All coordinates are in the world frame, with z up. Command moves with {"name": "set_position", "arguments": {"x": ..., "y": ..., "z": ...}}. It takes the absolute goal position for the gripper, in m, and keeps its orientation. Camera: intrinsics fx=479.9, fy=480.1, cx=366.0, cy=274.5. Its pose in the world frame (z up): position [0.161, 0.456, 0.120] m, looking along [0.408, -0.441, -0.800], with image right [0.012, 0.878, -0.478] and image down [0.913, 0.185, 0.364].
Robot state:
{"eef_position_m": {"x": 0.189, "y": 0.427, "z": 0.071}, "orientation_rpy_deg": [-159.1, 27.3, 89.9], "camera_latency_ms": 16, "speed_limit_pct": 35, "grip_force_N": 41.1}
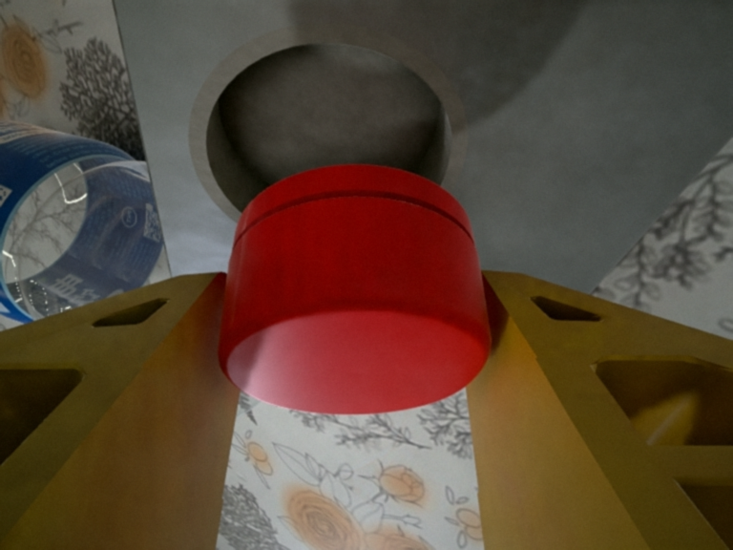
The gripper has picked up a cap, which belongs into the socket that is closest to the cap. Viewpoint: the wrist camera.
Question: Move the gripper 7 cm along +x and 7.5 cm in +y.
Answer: {"name": "set_position", "arguments": {"x": 0.259, "y": 0.502, "z": 0.071}}

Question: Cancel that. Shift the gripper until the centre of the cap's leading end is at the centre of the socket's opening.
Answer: {"name": "set_position", "arguments": {"x": 0.179, "y": 0.421, "z": 0.066}}
